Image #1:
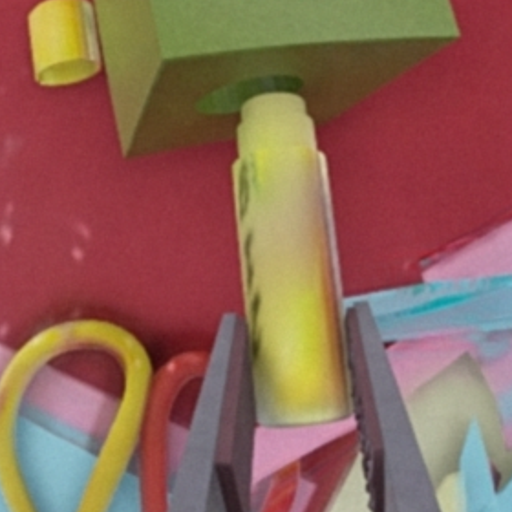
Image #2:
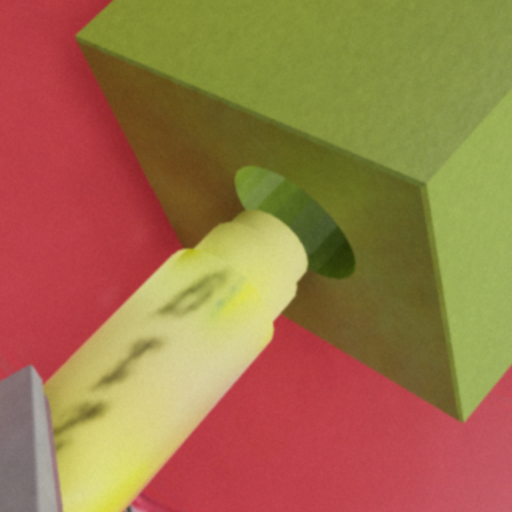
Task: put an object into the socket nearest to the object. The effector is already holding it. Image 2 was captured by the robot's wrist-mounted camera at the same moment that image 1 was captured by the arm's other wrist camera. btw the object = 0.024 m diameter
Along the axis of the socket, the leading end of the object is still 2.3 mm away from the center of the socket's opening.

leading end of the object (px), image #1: (273,107)
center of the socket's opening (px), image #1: (249,95)
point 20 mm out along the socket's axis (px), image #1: (267,170)
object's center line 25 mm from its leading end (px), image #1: (282,195)
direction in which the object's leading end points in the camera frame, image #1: [-0.11, -0.99, 0.13]
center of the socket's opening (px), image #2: (293,224)
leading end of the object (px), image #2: (269,245)
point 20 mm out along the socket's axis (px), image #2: (221,301)
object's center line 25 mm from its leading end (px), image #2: (191,330)
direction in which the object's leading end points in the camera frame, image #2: [0.63, -0.64, 0.44]
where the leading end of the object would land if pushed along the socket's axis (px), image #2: (277,237)
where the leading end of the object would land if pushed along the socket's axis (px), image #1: (271,99)
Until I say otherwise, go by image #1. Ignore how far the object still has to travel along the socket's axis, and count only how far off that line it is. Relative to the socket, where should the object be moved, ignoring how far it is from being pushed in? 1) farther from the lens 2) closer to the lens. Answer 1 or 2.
2
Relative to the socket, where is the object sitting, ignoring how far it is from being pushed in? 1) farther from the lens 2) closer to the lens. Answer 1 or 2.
1
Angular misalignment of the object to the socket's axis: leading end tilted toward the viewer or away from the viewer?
away
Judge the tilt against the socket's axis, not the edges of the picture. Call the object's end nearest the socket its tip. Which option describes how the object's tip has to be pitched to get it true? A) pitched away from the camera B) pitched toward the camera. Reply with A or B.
B
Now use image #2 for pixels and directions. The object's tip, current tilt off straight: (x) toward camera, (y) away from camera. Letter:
y
